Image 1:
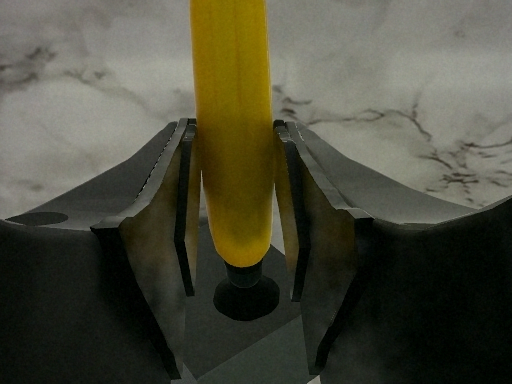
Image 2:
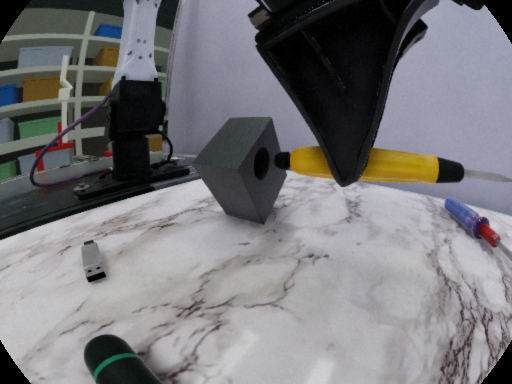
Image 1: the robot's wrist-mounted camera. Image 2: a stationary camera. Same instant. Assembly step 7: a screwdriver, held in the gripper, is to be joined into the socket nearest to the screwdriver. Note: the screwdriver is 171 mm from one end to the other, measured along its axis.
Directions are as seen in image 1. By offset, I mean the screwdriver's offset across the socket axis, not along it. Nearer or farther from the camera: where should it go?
farther
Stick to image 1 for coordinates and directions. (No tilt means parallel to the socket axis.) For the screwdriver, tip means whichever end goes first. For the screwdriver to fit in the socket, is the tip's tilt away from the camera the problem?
Yes
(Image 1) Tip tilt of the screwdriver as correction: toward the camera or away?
As correction, the tip should be tilted 5° toward the camera.
